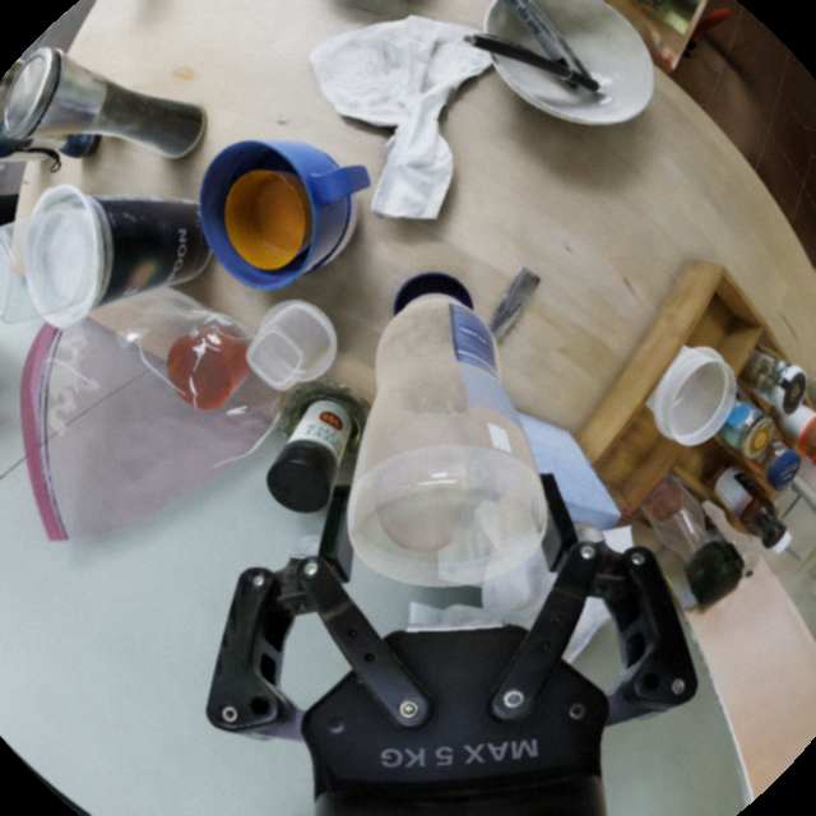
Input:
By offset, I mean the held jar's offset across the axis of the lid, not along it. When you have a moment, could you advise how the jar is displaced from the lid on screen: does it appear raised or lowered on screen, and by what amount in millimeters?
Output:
Lowered, 12.2 mm
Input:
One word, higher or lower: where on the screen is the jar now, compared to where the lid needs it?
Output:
lower
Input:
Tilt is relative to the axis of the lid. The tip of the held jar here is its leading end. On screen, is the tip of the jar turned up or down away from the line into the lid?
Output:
up
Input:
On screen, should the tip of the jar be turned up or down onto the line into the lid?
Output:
down
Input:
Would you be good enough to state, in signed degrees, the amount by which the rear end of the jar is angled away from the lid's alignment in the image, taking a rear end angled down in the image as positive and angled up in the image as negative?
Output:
+12°
